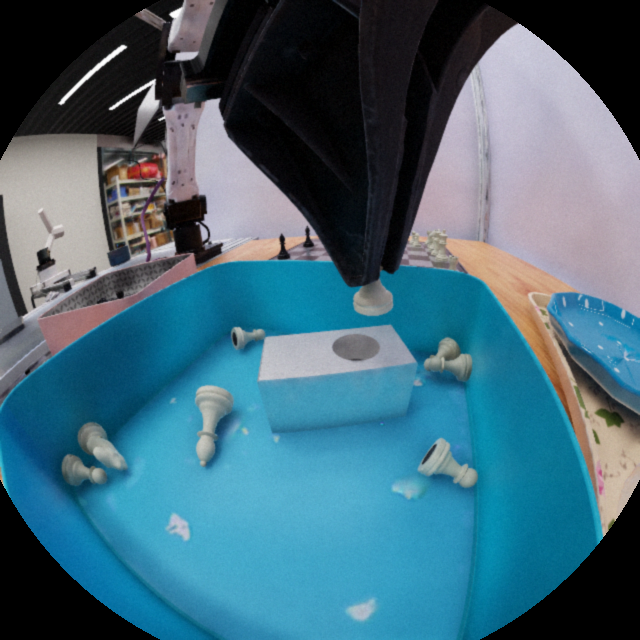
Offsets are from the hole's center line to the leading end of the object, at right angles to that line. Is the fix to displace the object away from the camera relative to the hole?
No

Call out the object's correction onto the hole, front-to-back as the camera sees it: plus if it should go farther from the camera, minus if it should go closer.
-1.8 mm

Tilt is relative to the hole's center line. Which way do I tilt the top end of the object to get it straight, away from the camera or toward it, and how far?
Away from the camera, 4 degrees

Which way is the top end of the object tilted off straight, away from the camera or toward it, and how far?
Toward the camera, 4 degrees

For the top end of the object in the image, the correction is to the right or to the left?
right

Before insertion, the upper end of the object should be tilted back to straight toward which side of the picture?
Right

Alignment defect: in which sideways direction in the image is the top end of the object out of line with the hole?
Left

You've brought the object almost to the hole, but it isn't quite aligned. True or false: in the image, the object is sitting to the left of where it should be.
False
